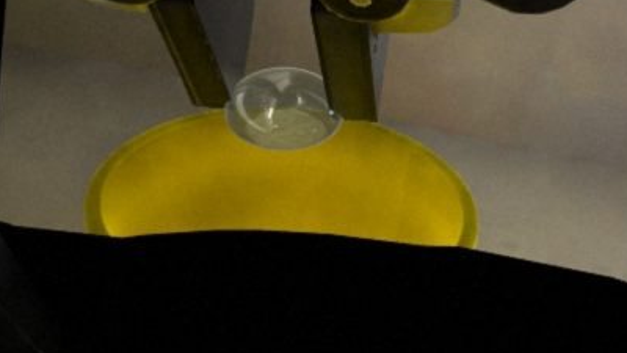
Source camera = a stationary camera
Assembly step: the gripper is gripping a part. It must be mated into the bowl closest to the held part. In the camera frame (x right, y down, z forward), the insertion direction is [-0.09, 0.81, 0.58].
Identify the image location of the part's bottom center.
[283, 129]
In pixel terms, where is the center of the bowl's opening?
[285, 197]
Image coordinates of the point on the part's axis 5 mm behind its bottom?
[283, 101]
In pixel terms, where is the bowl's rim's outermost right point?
[463, 208]
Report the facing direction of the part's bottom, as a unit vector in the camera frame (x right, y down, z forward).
[-0.04, 0.82, 0.57]
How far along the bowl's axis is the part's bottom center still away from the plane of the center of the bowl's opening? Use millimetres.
2.9 mm
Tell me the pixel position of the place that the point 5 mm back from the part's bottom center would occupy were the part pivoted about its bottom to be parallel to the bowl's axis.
[285, 101]
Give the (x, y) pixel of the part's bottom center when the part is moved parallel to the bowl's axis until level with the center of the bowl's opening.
[283, 145]
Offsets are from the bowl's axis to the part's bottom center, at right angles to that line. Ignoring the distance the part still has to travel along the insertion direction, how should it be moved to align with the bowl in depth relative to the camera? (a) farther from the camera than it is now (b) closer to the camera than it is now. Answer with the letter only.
b
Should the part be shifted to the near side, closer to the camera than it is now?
Yes
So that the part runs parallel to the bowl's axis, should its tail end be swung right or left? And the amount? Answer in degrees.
Right, 3°
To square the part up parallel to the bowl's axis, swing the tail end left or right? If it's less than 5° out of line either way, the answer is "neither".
neither
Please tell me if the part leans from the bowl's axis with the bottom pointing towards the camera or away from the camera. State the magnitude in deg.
Towards, 1°
